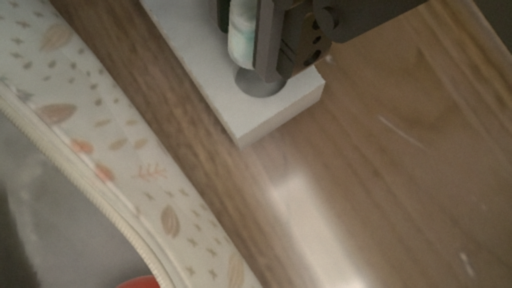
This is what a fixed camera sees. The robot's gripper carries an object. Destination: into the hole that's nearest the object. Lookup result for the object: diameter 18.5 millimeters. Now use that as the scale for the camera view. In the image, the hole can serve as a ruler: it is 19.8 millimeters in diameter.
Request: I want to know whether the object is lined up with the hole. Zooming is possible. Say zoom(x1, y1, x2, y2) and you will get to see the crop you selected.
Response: zoom(180, 0, 320, 140)
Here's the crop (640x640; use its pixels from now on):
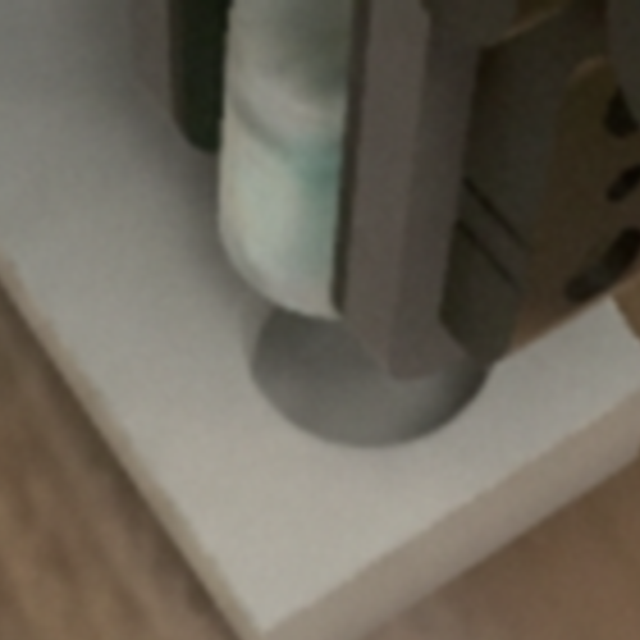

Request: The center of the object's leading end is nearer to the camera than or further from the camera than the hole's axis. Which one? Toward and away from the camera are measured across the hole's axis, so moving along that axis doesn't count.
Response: Further

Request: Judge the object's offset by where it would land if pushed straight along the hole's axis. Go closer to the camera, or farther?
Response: Closer.

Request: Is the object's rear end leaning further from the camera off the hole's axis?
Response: Yes

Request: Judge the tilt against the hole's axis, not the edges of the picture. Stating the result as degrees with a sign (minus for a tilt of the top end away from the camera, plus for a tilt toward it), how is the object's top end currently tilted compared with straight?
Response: -16°

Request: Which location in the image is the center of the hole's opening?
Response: (370, 323)

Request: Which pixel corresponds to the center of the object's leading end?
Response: (346, 216)

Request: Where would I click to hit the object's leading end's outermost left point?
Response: (218, 218)

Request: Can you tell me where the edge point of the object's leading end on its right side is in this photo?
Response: (473, 214)

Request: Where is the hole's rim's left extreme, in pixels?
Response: (239, 330)

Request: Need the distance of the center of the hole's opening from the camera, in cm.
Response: 17.4 cm

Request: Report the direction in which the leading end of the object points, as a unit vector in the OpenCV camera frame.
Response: [-0.02, 0.47, 0.88]

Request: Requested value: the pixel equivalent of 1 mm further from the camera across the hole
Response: 12.5

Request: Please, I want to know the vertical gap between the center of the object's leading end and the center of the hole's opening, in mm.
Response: 8.8

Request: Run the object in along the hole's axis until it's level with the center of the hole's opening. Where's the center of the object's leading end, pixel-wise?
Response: (349, 262)
